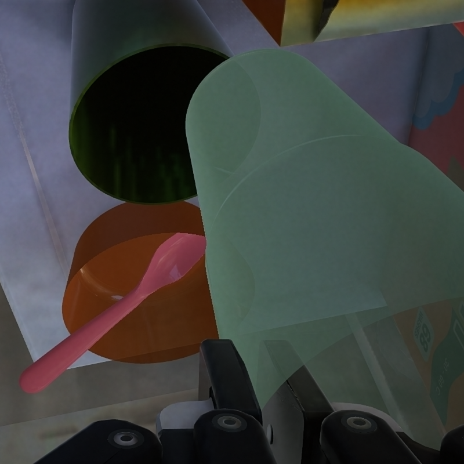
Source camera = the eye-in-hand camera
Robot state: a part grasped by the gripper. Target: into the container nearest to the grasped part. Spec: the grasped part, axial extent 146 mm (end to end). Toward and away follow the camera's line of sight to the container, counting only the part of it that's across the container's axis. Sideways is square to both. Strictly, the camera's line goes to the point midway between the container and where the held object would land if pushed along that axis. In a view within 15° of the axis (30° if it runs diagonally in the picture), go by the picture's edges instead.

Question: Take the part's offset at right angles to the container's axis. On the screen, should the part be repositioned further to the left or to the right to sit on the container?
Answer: It should be repositioned further to the left.

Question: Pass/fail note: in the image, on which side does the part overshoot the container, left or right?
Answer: Right

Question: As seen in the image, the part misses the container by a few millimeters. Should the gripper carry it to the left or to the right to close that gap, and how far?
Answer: To the left, 34 mm

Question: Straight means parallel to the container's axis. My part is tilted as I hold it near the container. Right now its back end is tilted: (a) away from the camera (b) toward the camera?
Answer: b

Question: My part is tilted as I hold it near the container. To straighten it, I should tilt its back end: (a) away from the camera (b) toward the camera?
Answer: a

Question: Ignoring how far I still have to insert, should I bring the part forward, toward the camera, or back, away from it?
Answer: I should bring it back.
